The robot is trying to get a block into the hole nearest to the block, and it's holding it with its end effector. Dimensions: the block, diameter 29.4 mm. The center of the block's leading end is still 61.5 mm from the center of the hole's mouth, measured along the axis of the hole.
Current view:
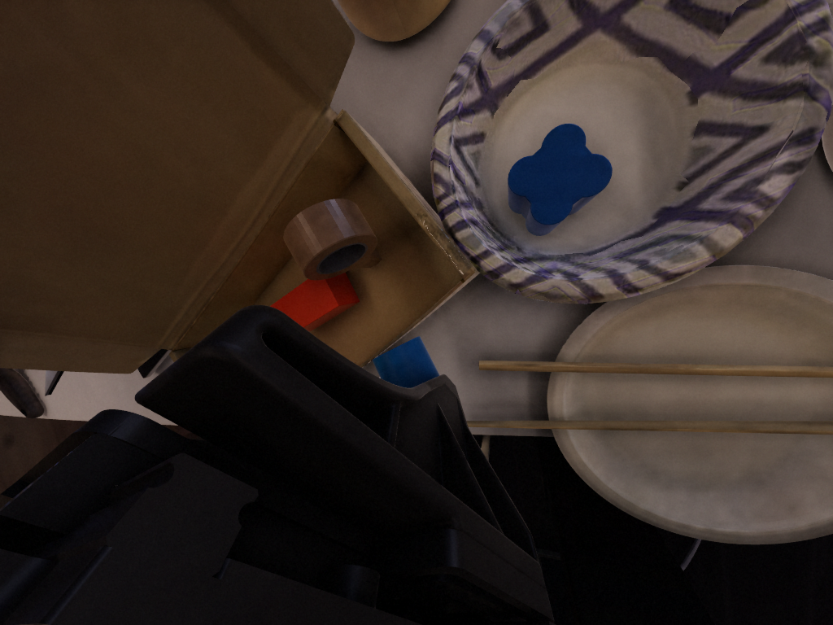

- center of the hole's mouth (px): (342, 259)
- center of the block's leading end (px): (396, 347)
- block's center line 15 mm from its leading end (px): (408, 372)
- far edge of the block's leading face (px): (396, 348)
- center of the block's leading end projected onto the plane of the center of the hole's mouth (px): (341, 253)

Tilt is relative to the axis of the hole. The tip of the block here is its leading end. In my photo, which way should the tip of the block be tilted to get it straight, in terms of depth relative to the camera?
Toward the camera

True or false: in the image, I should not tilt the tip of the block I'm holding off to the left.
False

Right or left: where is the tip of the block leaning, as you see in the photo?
right

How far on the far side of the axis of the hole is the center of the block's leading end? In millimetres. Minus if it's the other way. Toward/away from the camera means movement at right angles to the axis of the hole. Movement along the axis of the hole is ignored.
-8.6

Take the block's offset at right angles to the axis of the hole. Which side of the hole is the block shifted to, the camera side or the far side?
The camera side, 8.6 mm.
